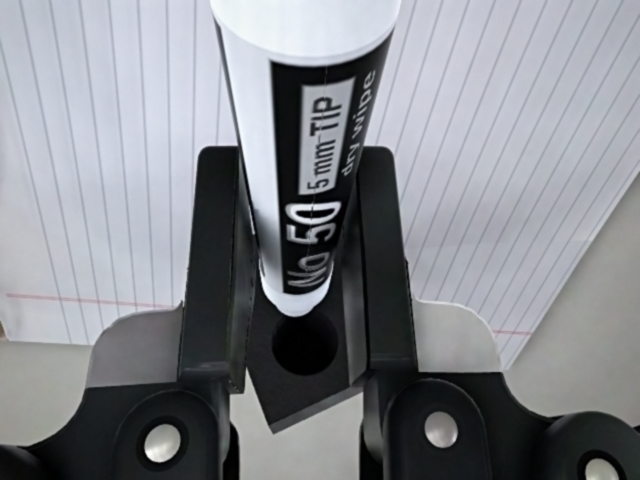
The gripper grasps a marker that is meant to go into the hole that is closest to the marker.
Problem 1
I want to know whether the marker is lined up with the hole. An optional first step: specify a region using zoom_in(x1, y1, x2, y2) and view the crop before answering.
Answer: zoom_in(170, 140, 440, 410)
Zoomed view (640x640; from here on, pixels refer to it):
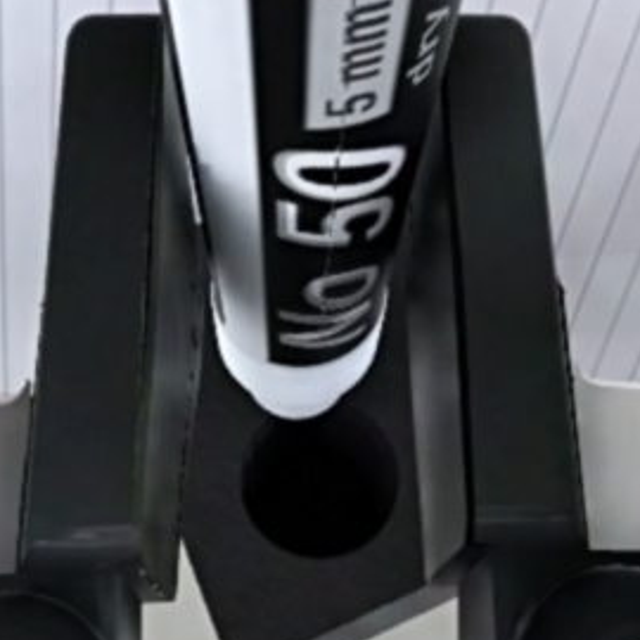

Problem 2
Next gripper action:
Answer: Shift the marker 4 mm right and 10 mm towards the camera. Then slide it straight in.

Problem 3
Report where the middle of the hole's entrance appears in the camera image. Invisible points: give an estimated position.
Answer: [319, 476]

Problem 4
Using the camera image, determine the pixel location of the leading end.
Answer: [296, 368]

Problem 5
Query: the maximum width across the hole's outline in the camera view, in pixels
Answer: 160 px

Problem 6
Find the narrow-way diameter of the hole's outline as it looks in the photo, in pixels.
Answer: 158 px

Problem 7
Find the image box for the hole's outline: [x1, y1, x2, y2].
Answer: [239, 399, 399, 558]

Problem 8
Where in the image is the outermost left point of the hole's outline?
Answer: [239, 471]

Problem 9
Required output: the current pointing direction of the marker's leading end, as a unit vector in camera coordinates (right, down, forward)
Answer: [-0.06, 0.44, 0.90]

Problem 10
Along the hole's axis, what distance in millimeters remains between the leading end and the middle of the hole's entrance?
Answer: Can't tell exactly when looking along the axis: probably 5 to 19 mm. A side view would settle it.

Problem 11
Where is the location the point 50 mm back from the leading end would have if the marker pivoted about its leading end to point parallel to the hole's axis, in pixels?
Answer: [303, 140]

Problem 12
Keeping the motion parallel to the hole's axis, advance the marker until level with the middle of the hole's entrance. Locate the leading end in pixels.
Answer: [296, 392]
